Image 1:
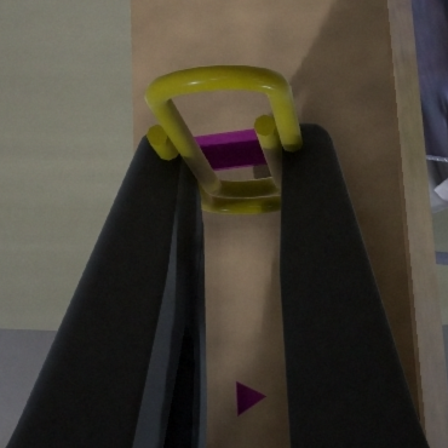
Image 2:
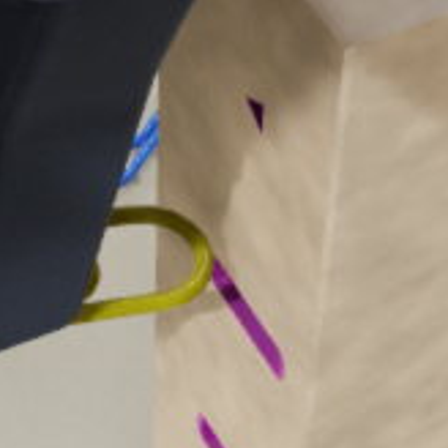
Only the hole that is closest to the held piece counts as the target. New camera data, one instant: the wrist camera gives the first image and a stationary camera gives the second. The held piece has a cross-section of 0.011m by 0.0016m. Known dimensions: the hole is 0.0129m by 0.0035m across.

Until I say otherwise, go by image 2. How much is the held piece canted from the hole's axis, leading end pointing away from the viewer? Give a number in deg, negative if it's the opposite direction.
-1

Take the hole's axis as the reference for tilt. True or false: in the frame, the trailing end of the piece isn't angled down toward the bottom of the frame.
True

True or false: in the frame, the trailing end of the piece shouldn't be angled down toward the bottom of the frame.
False

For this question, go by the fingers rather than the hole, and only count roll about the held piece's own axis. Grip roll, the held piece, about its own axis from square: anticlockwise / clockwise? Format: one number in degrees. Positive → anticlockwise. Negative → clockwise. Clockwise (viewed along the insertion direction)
2

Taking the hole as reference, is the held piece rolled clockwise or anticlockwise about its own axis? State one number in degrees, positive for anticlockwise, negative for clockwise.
0

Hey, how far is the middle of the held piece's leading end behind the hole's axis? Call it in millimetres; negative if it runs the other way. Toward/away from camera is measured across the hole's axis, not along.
-4.0

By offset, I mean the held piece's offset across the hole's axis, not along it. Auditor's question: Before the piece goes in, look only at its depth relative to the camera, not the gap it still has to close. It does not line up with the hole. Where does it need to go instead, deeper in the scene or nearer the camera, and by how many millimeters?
Deeper in the scene, 4.0 mm

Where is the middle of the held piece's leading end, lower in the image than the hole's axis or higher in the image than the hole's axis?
higher

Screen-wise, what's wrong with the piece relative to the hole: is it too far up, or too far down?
It's too far up on the screen.

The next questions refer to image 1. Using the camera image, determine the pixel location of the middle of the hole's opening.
(234, 149)

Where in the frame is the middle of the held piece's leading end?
(258, 206)

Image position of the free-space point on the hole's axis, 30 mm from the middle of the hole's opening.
(132, 42)

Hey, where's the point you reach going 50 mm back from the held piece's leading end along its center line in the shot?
(197, 78)

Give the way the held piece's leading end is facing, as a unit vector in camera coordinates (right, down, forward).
[0.13, 0.22, 0.97]

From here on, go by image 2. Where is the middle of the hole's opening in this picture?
(243, 312)

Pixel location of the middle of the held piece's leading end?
(210, 248)

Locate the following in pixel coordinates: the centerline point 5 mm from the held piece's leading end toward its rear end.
(151, 256)

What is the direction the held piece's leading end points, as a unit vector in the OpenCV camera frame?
[0.88, -0.15, 0.45]

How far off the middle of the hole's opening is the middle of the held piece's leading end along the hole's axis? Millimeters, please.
1.9 mm

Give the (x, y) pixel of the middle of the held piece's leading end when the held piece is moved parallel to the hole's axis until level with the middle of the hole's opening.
(231, 240)

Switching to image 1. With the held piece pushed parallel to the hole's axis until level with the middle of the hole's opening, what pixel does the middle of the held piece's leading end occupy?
(263, 211)
